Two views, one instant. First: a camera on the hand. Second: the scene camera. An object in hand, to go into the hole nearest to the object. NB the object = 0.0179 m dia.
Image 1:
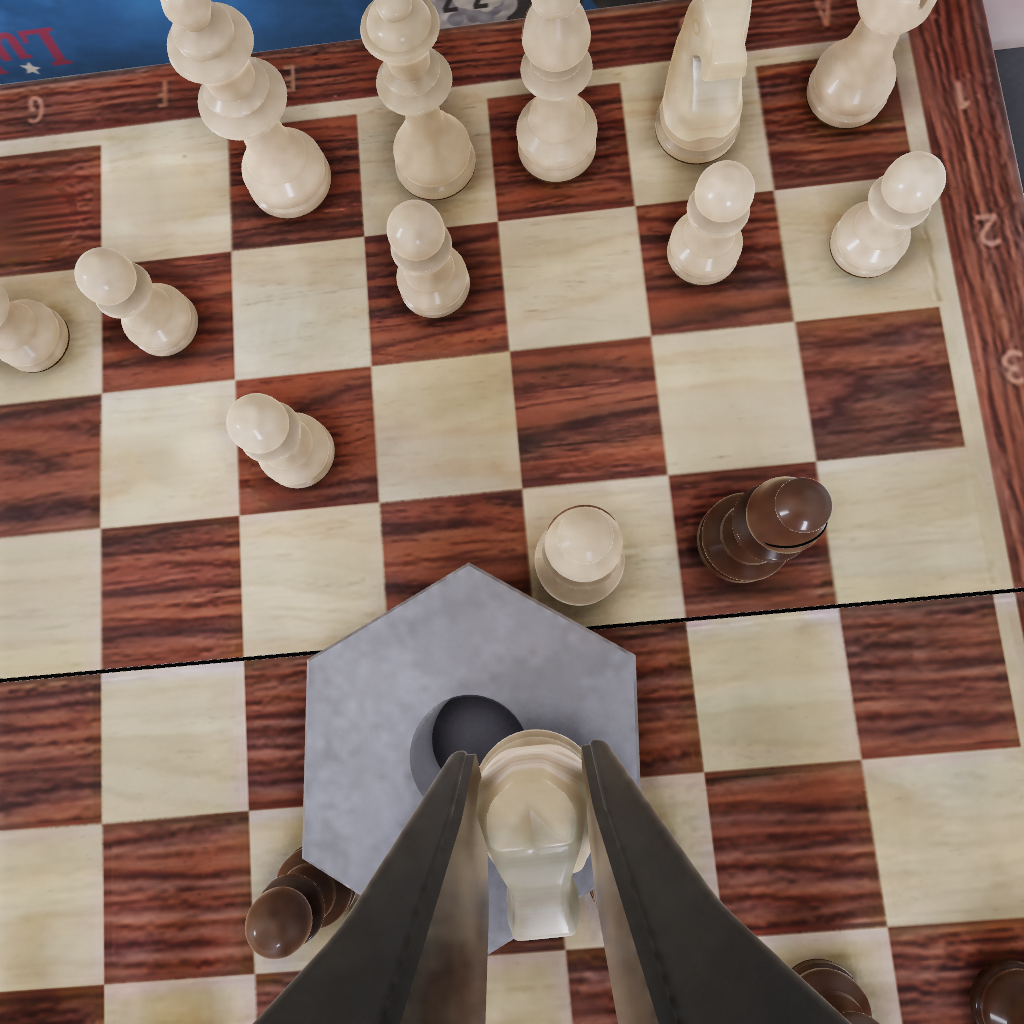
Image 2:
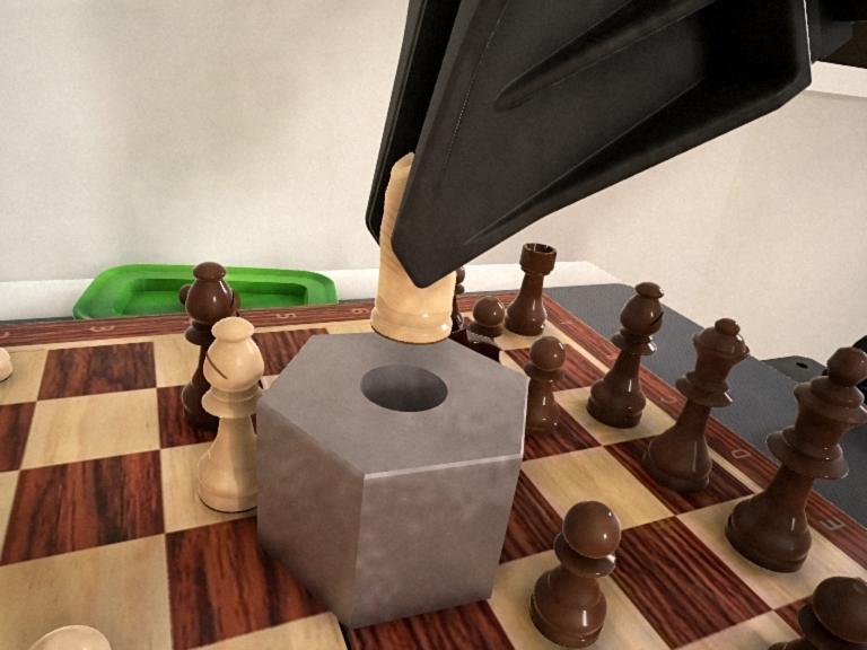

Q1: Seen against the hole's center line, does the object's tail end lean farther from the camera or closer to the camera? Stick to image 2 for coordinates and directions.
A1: farther
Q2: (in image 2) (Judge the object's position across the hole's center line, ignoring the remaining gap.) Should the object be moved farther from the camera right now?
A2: No
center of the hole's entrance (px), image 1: (469, 756)
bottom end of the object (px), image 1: (537, 793)
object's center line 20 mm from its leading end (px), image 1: (536, 830)
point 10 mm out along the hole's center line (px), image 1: (461, 766)
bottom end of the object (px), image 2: (410, 326)
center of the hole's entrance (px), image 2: (404, 386)
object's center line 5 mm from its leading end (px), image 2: (413, 306)
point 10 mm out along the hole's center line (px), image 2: (409, 345)
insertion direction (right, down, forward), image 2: [-0.12, 0.89, 0.43]
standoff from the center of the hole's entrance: 9 mm
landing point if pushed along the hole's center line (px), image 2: (406, 360)
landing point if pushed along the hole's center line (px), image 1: (538, 782)
